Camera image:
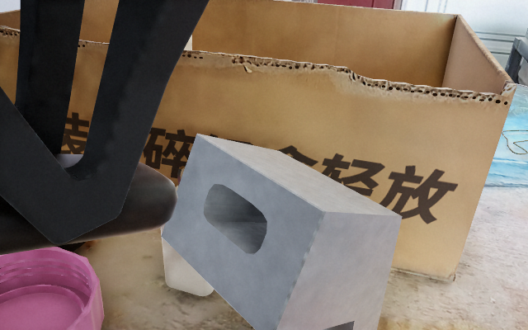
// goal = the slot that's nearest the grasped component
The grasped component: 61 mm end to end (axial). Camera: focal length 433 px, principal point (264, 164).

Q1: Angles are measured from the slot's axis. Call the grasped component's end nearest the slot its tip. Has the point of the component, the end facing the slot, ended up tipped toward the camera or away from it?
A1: Away from it

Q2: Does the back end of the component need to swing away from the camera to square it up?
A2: Yes

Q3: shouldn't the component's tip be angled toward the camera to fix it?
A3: yes

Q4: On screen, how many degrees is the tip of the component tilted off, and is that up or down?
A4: 7°, up

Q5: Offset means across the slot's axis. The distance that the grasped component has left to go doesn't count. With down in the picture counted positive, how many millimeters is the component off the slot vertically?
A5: -7.0 mm

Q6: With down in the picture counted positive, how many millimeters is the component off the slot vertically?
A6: -7.0 mm

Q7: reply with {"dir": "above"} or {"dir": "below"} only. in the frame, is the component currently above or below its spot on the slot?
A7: {"dir": "above"}
